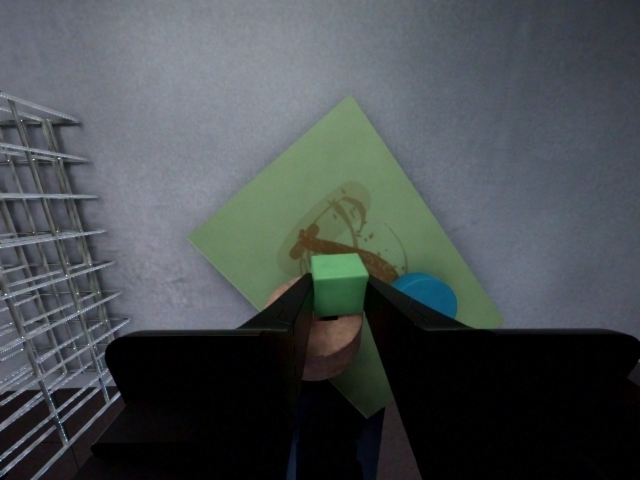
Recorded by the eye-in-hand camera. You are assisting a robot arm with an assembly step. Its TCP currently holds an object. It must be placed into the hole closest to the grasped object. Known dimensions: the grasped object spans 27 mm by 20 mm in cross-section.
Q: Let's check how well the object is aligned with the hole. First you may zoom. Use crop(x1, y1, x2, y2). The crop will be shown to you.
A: crop(260, 210, 440, 390)
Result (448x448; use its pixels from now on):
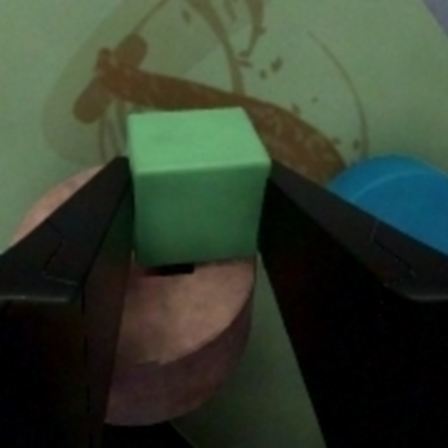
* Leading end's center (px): (188, 229)
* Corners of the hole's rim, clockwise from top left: (76, 211), (185, 203), (195, 273), (67, 282)
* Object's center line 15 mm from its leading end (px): (191, 179)
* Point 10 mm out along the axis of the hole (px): (128, 209)
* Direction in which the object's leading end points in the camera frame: [0.00, 0.88, 0.48]
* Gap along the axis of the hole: 0.17 cm
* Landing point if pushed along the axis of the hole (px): (188, 234)

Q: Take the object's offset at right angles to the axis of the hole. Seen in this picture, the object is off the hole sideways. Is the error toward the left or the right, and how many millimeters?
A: Toward the right, 13.5 mm

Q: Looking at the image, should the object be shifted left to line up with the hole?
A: Yes

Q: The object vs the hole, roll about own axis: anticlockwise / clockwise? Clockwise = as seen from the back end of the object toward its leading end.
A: Anticlockwise

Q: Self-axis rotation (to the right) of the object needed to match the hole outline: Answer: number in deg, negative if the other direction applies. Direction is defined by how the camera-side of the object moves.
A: -4

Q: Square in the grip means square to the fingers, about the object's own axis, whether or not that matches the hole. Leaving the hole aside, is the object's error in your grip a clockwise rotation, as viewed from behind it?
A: No

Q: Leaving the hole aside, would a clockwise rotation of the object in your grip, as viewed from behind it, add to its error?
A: No

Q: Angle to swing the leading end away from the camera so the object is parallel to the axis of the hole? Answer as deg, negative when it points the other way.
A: +1

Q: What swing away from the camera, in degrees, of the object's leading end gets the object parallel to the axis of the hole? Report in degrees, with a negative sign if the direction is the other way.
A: +1

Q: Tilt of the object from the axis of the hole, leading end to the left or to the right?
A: Left

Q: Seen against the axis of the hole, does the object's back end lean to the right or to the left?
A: Right
